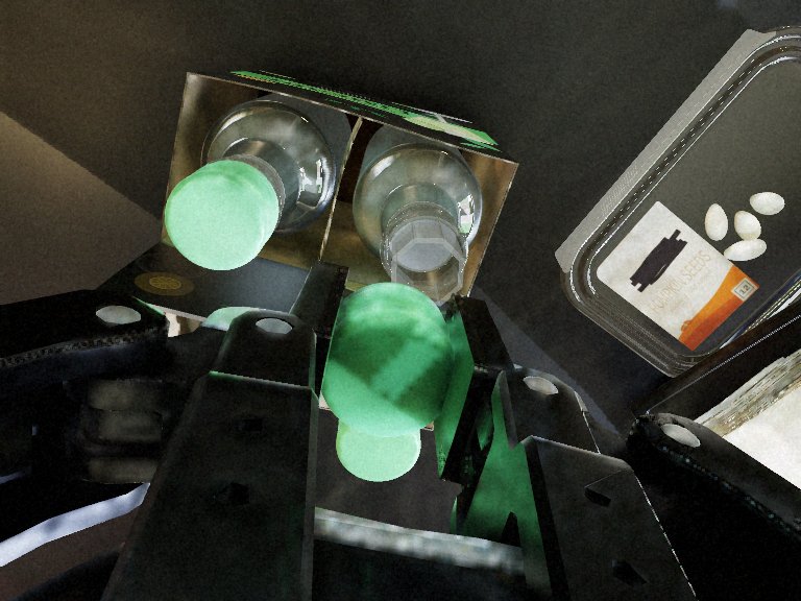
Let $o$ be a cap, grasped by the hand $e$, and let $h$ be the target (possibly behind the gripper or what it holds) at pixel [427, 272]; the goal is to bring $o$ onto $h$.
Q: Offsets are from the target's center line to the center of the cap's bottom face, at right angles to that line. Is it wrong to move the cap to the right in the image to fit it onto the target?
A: No

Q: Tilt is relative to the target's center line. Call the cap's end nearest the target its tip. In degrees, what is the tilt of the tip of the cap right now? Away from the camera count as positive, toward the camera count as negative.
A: +4°

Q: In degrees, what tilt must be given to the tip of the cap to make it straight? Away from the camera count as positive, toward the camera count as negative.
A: -4°

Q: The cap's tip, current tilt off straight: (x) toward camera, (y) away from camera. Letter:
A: y

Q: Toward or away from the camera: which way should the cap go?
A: Toward the camera

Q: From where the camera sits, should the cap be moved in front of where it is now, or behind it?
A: in front

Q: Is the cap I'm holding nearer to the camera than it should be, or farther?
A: It's farther than it should be.
